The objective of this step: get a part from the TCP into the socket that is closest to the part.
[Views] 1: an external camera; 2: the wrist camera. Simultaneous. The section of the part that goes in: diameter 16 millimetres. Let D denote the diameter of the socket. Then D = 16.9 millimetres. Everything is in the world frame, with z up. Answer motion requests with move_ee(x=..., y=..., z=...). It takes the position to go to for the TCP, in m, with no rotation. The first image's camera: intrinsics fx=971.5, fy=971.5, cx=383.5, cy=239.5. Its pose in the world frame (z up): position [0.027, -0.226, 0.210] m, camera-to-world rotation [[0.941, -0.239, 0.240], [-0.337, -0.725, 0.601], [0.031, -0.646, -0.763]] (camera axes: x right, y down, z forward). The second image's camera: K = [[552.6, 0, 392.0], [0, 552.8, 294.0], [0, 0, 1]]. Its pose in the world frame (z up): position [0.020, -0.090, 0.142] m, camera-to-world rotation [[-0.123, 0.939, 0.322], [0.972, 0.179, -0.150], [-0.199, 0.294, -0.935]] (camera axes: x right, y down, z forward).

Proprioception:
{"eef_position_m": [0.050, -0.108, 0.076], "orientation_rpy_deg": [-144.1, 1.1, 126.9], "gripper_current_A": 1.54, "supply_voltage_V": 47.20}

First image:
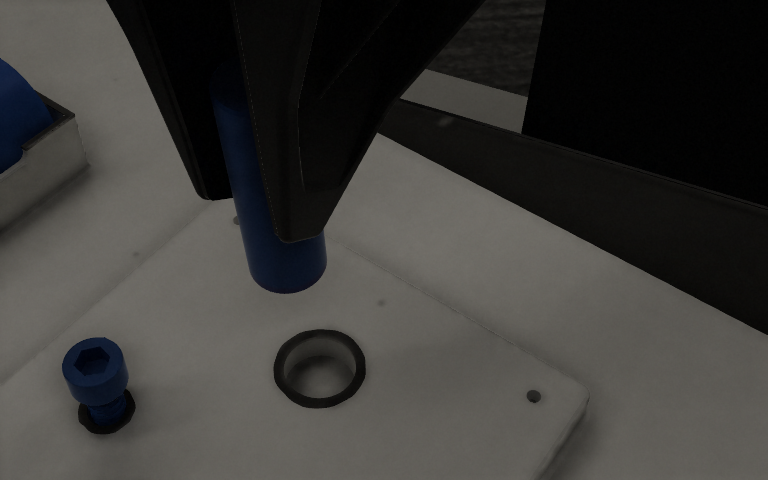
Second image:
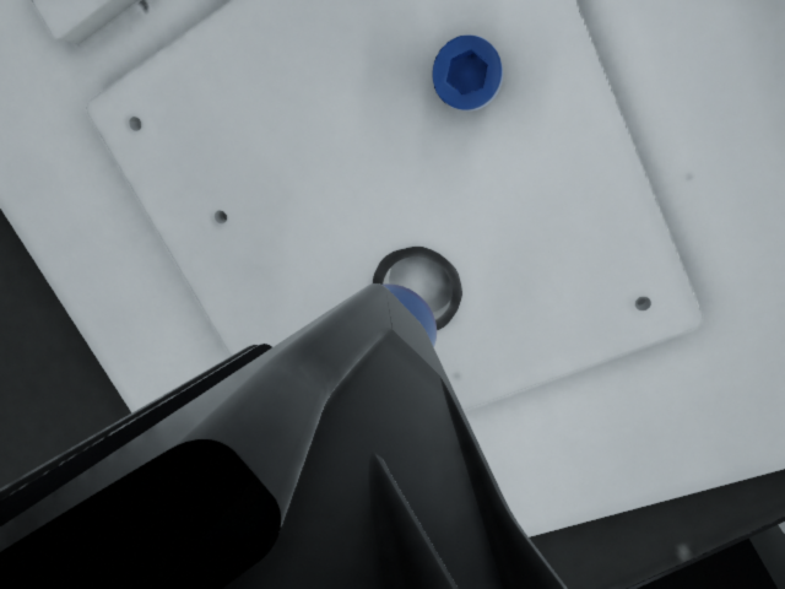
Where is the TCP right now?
[0.050, -0.108, 0.076]
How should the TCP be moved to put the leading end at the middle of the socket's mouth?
move_ee(x=0.056, y=-0.109, z=0.036)
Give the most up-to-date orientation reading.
[-144.1, 1.1, 126.9]
